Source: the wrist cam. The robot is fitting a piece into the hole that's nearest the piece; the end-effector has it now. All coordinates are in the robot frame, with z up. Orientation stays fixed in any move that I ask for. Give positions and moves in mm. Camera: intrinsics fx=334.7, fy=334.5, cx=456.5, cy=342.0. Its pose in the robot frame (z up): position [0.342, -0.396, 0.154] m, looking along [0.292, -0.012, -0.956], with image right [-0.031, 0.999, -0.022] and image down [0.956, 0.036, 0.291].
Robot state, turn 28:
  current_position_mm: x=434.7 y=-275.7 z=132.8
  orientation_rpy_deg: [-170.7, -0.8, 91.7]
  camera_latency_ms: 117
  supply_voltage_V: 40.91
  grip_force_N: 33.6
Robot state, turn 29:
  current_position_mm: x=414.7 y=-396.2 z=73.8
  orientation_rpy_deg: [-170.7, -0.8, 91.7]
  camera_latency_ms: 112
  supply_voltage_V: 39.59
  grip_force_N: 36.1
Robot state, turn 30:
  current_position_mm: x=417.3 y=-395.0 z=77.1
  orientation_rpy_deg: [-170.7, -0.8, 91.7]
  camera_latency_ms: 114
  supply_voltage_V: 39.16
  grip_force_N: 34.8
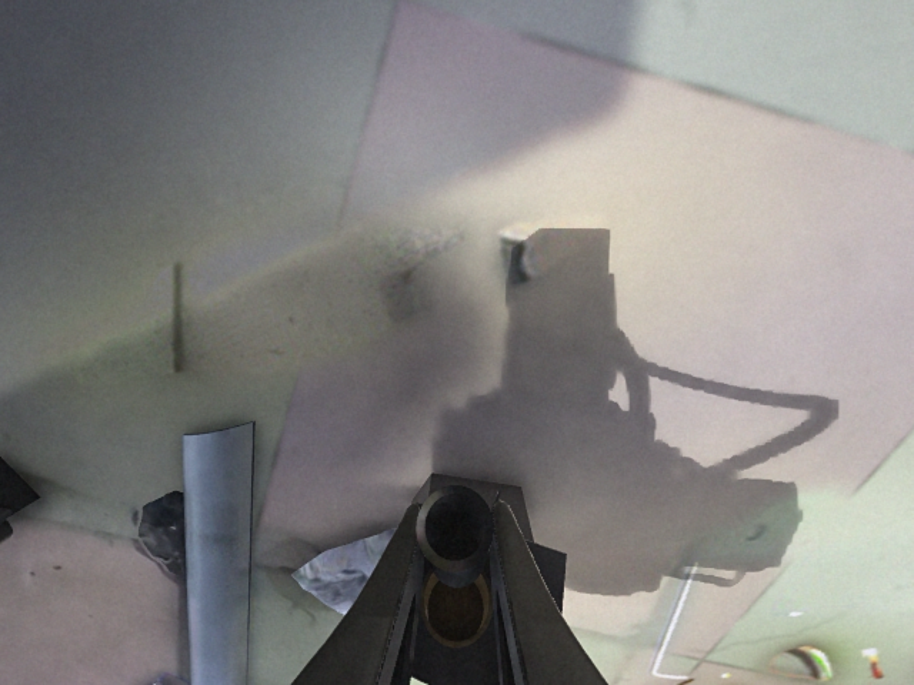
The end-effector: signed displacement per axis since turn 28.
x=-17.4 y=-119.3 z=-55.7
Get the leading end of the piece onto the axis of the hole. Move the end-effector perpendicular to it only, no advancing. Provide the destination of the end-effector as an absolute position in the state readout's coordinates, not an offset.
x=422.8 y=-394.9 z=87.0
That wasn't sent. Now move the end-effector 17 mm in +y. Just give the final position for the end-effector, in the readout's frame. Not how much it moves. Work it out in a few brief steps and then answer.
Now at x=417.3 y=-395.0 z=77.1
Move by x=0.0 y=17.0 z=0.0
x: 417.3 + 0.0 = 417.3
y: -395.0 + 17.0 = -378.0
z: 77.1 + 0.0 = 77.1
So: x=417.3 y=-378.0 z=77.1
